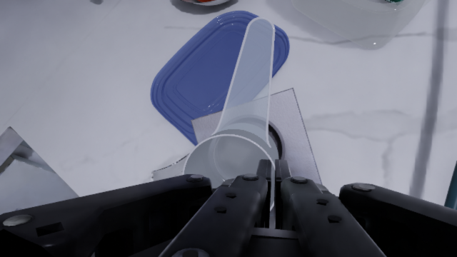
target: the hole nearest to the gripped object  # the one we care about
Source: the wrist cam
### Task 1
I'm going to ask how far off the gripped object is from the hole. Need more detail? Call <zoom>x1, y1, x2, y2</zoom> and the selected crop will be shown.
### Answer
<zoom>180, 90, 320, 230</zoom>
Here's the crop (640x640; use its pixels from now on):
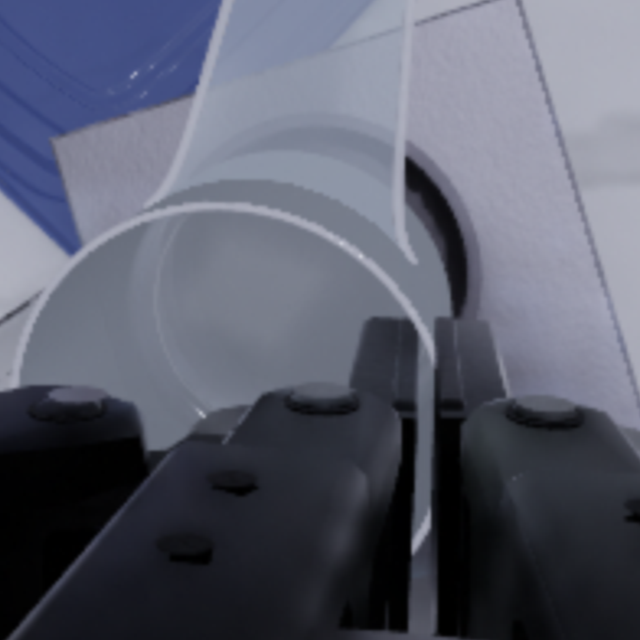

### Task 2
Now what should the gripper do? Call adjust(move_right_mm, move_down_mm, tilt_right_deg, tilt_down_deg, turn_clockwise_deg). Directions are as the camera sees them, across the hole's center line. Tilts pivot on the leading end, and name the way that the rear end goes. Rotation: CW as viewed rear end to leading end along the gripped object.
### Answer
adjust(1.1, -1.6, 0, -6, 0)

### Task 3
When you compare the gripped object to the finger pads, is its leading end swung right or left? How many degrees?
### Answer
2 degrees right
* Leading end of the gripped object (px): x=288, y=307
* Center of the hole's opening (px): x=316, y=274
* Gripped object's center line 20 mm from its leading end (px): x=265, y=348
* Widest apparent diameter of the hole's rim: 299 px
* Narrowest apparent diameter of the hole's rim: 290 px
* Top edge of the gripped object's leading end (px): x=287, y=151
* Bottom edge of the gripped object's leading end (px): x=290, y=457
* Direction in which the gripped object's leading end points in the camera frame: [0.19, -0.16, 0.97]
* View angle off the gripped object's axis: 17 degrees

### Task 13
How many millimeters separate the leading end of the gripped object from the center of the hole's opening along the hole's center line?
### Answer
Can't tell exactly when looking along the axis: probably 16 to 37 mm. A look from the side would help.
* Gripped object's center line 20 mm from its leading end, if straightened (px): x=265, y=332
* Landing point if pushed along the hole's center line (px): x=309, y=284
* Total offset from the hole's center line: 2.0 mm
